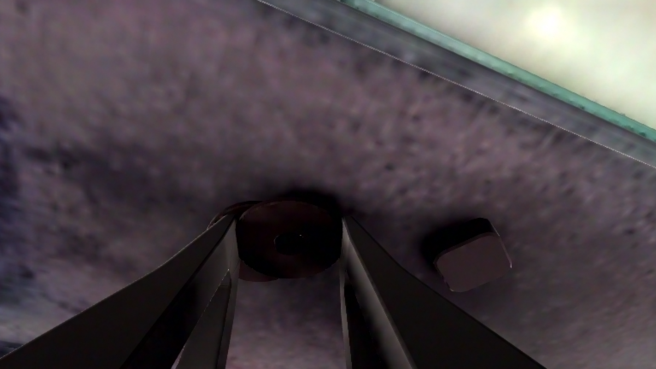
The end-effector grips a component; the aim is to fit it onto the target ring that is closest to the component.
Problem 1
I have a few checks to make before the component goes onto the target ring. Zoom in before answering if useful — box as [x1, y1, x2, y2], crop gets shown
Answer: [180, 70, 450, 340]
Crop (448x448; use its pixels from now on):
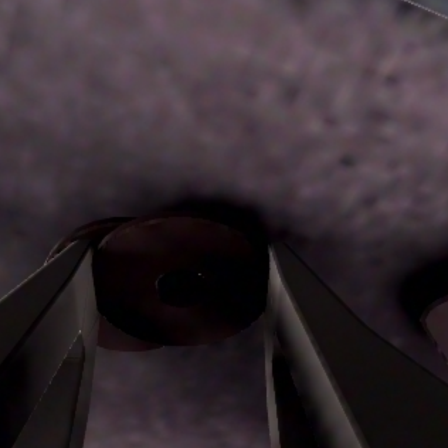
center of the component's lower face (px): [182, 278]
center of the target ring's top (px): [129, 293]
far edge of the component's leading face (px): [175, 337]
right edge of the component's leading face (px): [272, 285]
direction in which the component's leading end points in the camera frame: [-0.04, -0.63, 0.78]
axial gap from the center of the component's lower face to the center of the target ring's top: 4 mm
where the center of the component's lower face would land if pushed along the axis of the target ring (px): [182, 261]

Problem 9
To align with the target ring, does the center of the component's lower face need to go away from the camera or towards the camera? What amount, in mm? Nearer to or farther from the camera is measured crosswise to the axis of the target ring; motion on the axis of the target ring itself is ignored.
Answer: away, 8 mm

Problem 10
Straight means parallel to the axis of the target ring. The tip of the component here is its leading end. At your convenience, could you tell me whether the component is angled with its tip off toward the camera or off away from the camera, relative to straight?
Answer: Toward

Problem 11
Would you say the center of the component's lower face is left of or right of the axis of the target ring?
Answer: right

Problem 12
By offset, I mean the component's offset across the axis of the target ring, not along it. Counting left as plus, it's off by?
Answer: -8 mm
